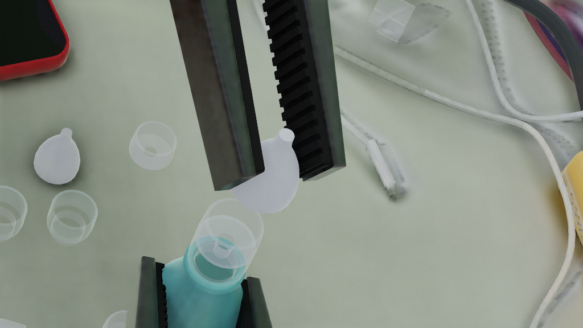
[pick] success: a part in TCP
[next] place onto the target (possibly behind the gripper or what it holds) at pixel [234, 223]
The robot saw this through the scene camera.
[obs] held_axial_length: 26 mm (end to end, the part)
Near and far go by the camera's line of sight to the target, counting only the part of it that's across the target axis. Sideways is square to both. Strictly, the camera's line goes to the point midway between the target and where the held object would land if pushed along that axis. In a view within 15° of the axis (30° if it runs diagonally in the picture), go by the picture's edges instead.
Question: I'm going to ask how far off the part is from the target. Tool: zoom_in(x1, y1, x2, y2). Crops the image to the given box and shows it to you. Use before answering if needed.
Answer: zoom_in(150, 108, 370, 328)
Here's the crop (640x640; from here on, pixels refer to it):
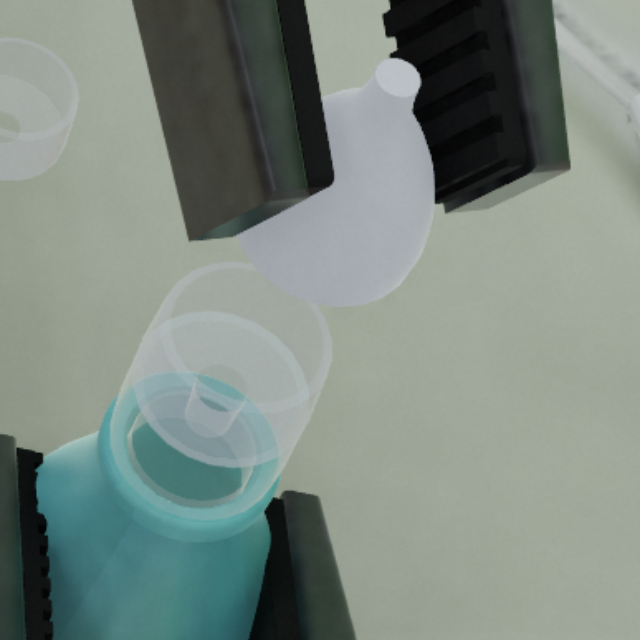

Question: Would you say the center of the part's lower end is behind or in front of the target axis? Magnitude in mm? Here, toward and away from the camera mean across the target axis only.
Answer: 7.6 mm in front
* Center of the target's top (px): [247, 334]
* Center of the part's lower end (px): [324, 226]
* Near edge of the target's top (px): [214, 400]
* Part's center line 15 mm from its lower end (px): [365, 142]
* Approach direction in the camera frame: [-0.29, 0.55, 0.78]
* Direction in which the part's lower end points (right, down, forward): [-0.28, 0.56, 0.78]

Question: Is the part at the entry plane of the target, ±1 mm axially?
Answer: No
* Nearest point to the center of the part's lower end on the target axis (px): [333, 164]
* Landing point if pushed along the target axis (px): [238, 395]
